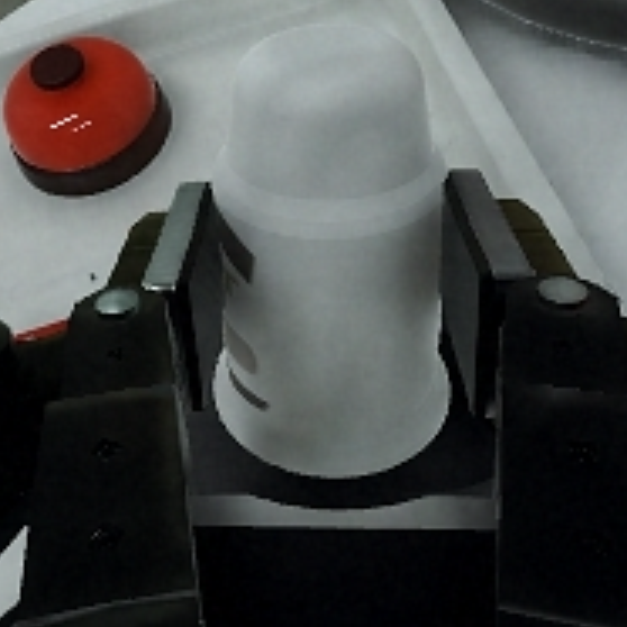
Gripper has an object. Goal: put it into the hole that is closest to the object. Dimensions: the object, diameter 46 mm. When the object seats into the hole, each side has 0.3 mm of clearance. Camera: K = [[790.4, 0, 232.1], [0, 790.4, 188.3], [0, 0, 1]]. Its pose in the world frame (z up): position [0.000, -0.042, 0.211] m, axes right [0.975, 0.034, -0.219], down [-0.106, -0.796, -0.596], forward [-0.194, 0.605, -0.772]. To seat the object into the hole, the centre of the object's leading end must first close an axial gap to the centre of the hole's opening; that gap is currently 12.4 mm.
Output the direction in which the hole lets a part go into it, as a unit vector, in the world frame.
[-0.14, -0.35, -0.92]

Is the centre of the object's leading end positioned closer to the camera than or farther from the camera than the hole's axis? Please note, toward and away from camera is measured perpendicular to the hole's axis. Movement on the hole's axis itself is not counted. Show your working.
Leading end at (329, 382), hole at (412, 398)
Gap along the axis ≈ 12.4 mm
Pushed straight in, it lands at (329, 425)
Its miss has a component of 35.2 px closer to the camera
Scale that way ≈ 3.63 px/mm
Offset = 35.2 / 3.63 = 9.7 mm
So: closer

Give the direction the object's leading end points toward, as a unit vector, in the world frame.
[-0.12, -0.37, -0.92]

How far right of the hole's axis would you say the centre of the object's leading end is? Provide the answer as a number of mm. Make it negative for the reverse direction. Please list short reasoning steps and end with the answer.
Leading end at (329, 382), hole at (412, 398)
Gap along the axis ≈ 12.4 mm
Pushed straight in, it lands at (329, 425)
Its miss has a component of 81.7 px left
Scale that way ≈ 4.85 px/mm
Offset = 81.7 / 4.85 = 16.8 mm
So: -16.8

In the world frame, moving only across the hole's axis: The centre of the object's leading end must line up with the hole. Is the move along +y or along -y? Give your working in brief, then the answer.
Move right ≈ 16.8 mm, along [0.99, -0.12, -0.10]
Move farther from the camera ≈ 9.7 mm, along [0.08, 0.93, -0.37]
y: 16.8 × -0.12 + 9.7 × 0.93 = 7.0 mm
So: +y

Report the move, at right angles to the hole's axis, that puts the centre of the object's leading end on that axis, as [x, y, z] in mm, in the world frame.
[17.4, 6.9, -5.3]

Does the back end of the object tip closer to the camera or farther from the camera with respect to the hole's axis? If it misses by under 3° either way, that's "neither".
neither

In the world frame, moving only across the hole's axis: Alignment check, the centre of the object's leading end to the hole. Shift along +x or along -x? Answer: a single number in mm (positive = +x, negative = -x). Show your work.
Move right ≈ 16.8 mm, along [0.99, -0.12, -0.10]
Move farther from the camera ≈ 9.7 mm, along [0.08, 0.93, -0.37]
x: 16.8 × 0.99 + 9.7 × 0.08 = 17.4 mm
So: 17.4

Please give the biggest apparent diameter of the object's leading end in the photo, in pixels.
235

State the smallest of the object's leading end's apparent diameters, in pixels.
169

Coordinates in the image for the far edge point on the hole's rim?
(412, 325)

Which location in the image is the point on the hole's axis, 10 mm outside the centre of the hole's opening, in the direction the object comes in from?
(415, 364)

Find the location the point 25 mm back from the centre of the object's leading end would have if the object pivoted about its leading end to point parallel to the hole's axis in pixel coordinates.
(331, 283)

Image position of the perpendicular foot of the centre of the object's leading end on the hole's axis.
(416, 355)

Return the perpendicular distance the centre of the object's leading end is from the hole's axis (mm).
19.4
